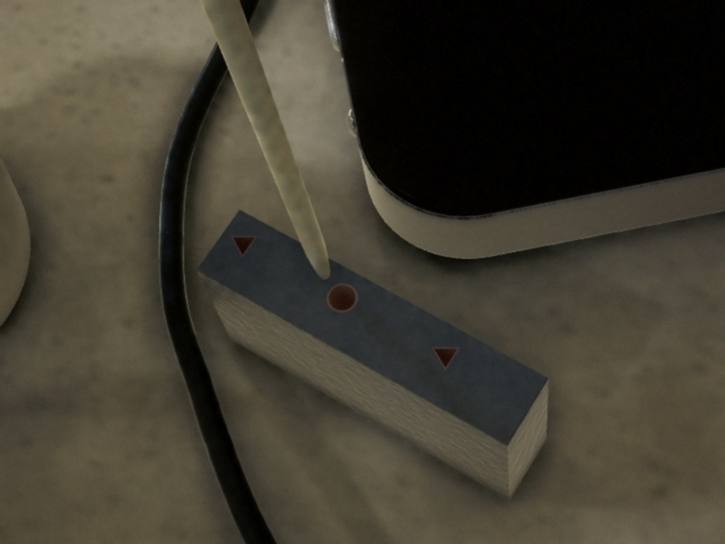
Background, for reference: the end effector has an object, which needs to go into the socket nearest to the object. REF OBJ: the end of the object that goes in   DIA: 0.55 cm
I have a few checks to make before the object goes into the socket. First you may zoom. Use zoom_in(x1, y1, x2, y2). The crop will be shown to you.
zoom_in(260, 220, 370, 330)
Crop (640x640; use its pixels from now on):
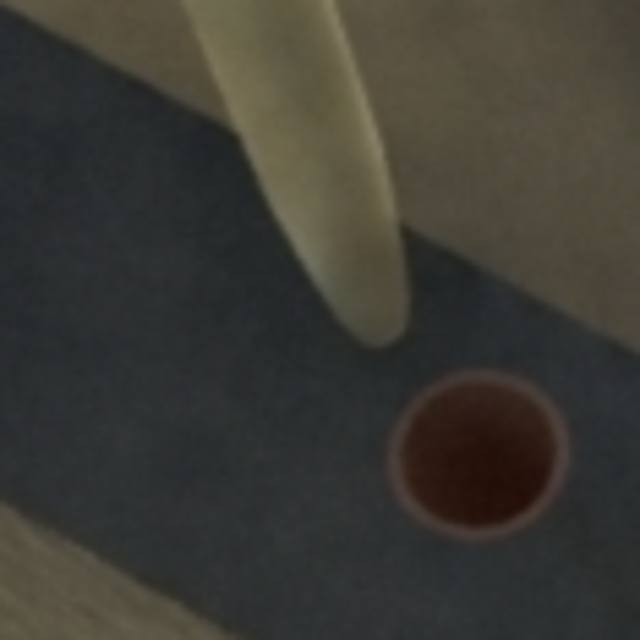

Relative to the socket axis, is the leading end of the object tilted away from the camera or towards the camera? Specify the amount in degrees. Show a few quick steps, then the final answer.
If it were straight, the object would be seen about 25° from end-on
It's seen about 26° from end-on
Its top leans 26 - 25 = 1° away from the camera, so its leading end points towards the camera
Final answer: towards, 1 degree

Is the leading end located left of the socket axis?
yes

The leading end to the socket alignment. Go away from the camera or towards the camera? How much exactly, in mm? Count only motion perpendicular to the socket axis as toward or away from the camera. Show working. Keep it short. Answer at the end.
Leading end at (380, 325), socket at (478, 454)
Gap along the axis ≈ 3.0 mm
Pushed straight in, it lands at (389, 353)
Its miss has a component of 122.0 px away from the camera
Scale that way ≈ 21.14 px/mm
Offset = 122.0 / 21.14 = 5.8 mm
Final answer: towards, 5.8 mm
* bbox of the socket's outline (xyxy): [400, 381, 557, 527]
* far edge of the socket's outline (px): (458, 384)
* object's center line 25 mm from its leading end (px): (287, 72)
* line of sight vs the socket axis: 24 degrees
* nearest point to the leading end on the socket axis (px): (470, 426)
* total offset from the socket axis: 6.3 mm
